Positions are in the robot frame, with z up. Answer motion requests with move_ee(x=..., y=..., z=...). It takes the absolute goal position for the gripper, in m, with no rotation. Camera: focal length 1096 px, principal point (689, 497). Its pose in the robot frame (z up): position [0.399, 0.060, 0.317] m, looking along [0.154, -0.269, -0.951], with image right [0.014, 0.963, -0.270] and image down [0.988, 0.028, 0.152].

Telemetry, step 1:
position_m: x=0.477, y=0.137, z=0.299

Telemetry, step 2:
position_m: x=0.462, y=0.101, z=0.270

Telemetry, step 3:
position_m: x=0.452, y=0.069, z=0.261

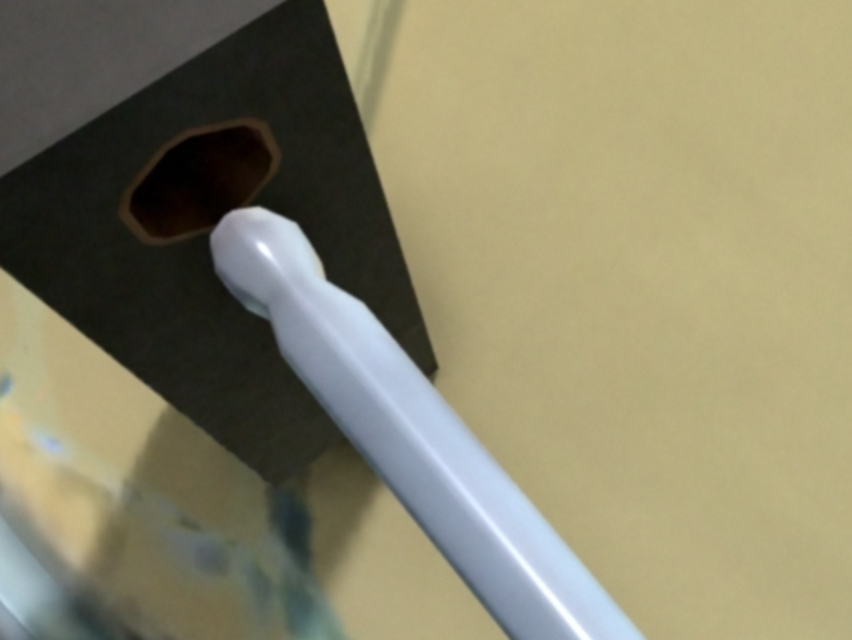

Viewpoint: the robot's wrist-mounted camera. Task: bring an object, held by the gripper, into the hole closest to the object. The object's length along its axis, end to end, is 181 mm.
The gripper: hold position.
move_ee(x=0.452, y=0.069, z=0.261)
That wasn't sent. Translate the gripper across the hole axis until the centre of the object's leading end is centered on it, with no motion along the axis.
move_ee(x=0.453, y=0.068, z=0.258)
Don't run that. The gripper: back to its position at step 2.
move_ee(x=0.462, y=0.101, z=0.270)
